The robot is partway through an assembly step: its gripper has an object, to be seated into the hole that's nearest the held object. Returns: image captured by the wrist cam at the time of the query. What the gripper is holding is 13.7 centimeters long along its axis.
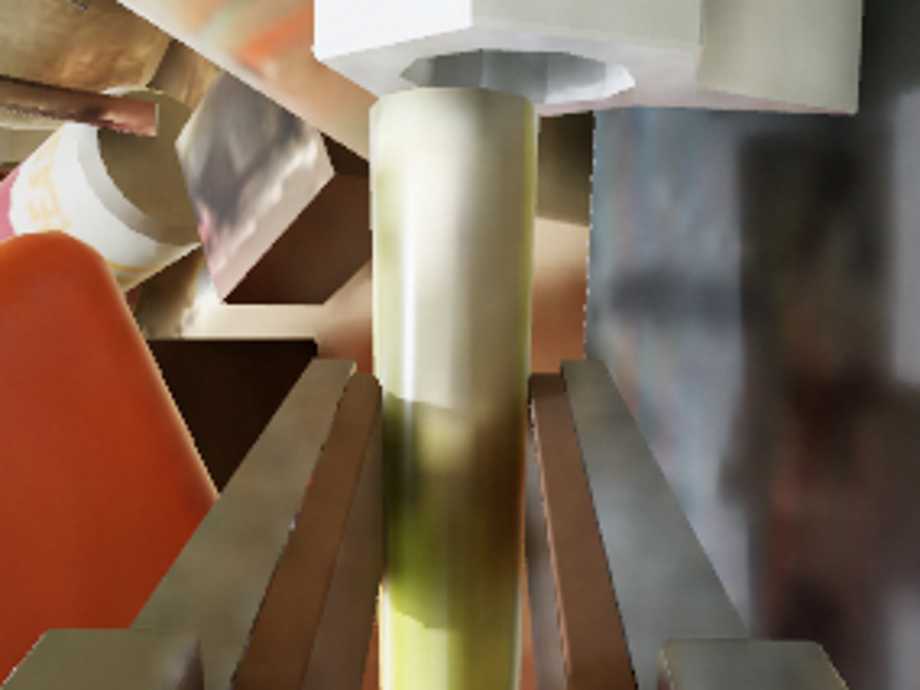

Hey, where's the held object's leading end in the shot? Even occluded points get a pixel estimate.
(454, 110)
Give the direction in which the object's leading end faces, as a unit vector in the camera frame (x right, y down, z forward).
[0.01, -1.00, 0.03]
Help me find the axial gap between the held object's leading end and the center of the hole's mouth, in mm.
2 mm
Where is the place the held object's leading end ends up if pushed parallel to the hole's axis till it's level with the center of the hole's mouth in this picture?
(455, 84)
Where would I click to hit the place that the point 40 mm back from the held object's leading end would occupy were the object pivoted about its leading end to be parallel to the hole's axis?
(435, 574)
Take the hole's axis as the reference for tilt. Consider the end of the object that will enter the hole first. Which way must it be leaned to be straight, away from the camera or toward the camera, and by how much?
Toward the camera, 3°
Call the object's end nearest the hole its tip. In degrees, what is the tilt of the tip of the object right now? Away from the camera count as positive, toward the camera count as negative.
+3°
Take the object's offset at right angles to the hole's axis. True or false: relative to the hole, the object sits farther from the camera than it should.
True
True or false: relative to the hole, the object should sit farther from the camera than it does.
False
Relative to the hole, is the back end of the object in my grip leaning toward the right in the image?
Yes
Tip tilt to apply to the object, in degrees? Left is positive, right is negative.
-2°
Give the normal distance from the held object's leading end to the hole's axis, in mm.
6 mm
